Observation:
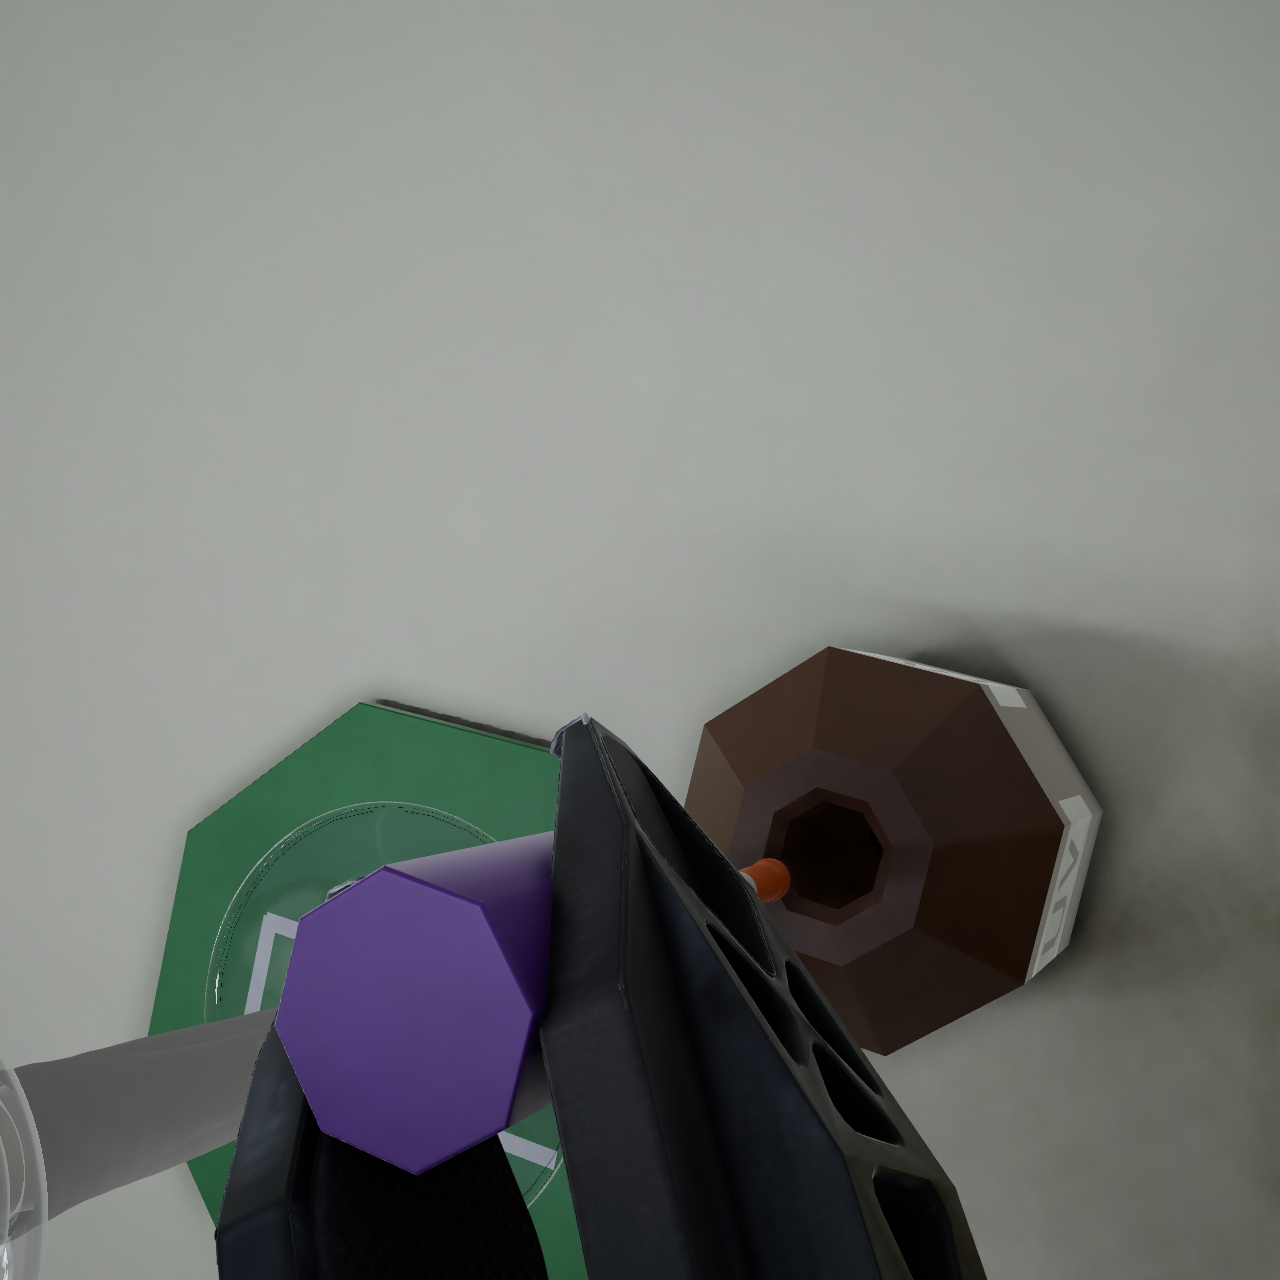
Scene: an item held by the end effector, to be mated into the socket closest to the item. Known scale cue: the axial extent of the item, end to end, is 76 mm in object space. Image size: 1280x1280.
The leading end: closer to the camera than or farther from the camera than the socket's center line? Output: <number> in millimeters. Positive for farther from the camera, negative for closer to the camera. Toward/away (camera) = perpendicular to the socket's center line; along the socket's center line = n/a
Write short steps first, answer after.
Leading end at (775, 877), socket at (826, 856)
Gap along the axis ≈ 2.9 mm
Pushed straight in, it lands at (784, 874)
Its miss has a component of 46.2 px farther from the camera
Scale that way ≈ 8.68 px/mm
Offset = 46.2 / 8.68 = 5.3 mm
=> 5.3
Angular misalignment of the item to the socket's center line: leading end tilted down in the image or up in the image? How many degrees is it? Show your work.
Leading end at (775, 877)
50 mm back along its center line: (576, 952)
If it were straight, that would be at (572, 934)
The difference has a component of 18.9 px down in the image
At about 12.91 px/mm, that's 18.9 / 12.91 = 1.5 mm
Its back end leans asin(1.5 / 50) = 2° that way, so its leading end points up in the image
=> up, 2 degrees
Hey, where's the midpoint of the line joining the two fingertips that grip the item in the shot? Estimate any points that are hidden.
(495, 808)
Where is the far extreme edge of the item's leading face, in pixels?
(757, 882)
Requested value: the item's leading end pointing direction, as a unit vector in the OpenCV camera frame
[0.39, 0.02, 0.92]
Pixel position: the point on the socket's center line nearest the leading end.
(818, 858)
